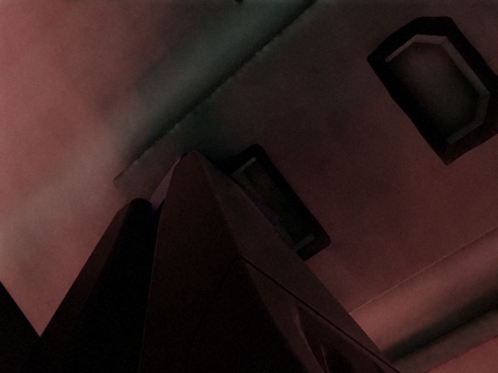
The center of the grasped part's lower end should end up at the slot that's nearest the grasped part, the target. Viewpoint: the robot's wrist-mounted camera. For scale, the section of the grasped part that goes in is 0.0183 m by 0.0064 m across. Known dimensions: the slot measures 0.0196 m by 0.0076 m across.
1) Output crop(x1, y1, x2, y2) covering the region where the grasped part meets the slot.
crop(100, 70, 350, 320)
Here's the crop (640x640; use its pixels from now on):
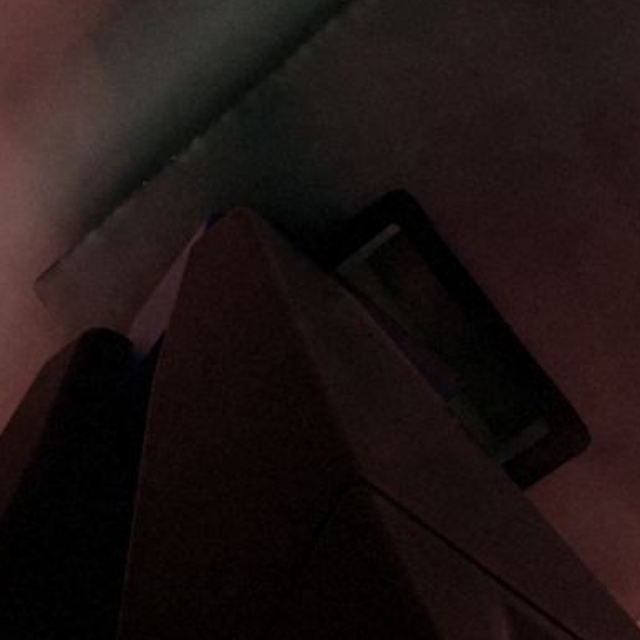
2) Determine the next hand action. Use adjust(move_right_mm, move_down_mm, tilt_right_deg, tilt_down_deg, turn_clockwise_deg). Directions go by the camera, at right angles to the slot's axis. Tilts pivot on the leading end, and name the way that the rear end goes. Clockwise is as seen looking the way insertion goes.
adjust(6.6, 1.5, -1, -1, 13)
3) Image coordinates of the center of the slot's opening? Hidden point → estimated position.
[434, 354]
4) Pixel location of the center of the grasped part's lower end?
[346, 332]
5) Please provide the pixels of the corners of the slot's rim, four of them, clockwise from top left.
[319, 278], [394, 219], [553, 432], [473, 486]
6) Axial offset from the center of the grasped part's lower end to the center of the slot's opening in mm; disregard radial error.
1 mm
